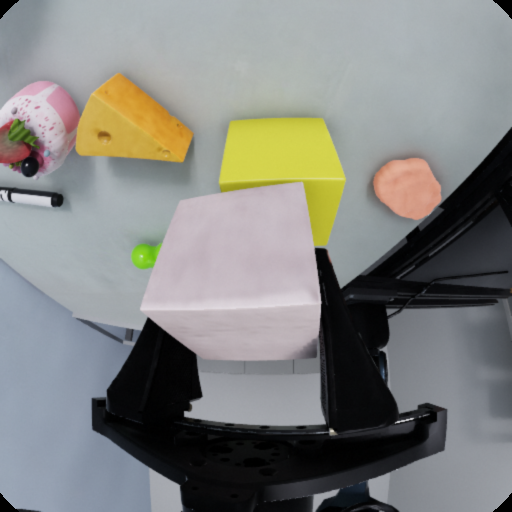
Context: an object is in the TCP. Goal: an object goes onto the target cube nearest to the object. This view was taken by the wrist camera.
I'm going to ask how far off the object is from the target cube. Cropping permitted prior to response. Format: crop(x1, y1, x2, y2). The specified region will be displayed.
crop(90, 80, 400, 390)
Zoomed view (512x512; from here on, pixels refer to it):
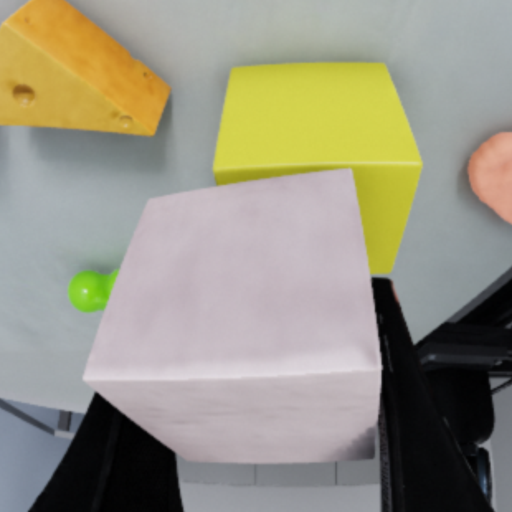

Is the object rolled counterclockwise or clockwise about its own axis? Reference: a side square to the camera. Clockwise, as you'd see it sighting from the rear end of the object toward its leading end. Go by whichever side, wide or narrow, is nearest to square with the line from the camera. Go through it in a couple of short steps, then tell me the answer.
Across its leading end, its midline runs from (182, 264) to (358, 245)
Square to the camera, that would run from (176, 248) to (355, 262)
So it's rolled about 16° counterclockwise
Answer: counterclockwise

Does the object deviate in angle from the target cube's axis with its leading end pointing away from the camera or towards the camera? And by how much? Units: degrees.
10° away

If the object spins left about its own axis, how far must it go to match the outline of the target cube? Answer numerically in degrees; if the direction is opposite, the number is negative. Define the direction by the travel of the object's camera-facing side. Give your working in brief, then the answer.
Across its leading end, its midline runs from (182, 264) to (358, 245)
Matched to the target cube, that would run from (179, 257) to (357, 253)
So it's rolled about 7° left
Answer: -7

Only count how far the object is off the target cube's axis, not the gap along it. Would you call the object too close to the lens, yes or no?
No

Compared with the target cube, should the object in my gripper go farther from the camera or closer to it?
It should go closer to the camera.
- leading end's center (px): (266, 254)
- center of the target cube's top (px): (318, 230)
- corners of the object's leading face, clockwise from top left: (147, 197), (351, 166), (361, 301), (209, 314)
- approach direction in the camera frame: [0.01, -0.87, 0.49]
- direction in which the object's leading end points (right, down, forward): [0.04, -0.77, 0.63]
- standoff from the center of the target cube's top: 7.7 mm
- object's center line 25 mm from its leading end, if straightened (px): (264, 324)
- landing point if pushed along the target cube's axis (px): (266, 235)
